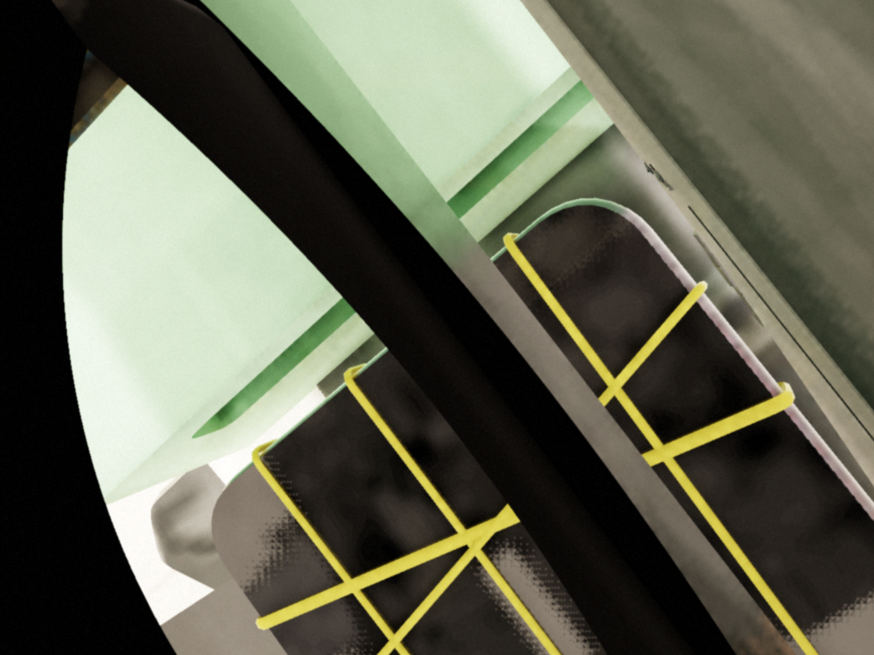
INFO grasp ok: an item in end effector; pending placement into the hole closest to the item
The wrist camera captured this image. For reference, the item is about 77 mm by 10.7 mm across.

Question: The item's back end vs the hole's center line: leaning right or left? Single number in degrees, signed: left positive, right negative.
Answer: 0

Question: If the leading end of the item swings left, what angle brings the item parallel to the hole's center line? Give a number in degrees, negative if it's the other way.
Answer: 0

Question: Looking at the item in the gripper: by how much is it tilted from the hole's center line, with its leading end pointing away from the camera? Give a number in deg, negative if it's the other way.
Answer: 0

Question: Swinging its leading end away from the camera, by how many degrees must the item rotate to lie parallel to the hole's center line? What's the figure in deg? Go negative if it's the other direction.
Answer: 0

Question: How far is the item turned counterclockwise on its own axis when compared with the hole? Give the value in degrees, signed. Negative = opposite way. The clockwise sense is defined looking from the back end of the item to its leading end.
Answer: -1

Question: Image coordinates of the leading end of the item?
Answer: (376, 349)

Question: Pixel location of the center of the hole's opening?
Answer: (389, 268)

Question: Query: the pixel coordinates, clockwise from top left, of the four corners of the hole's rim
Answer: (183, 442), (608, 54), (621, 73), (228, 426)

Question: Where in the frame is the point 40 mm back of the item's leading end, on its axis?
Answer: (560, 593)

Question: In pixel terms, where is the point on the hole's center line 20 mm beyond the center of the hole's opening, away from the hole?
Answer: (480, 385)

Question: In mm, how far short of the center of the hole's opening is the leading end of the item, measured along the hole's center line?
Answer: 7.6 mm

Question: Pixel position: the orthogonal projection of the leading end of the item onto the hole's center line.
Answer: (423, 312)

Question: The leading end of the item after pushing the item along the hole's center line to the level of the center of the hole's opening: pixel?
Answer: (342, 304)
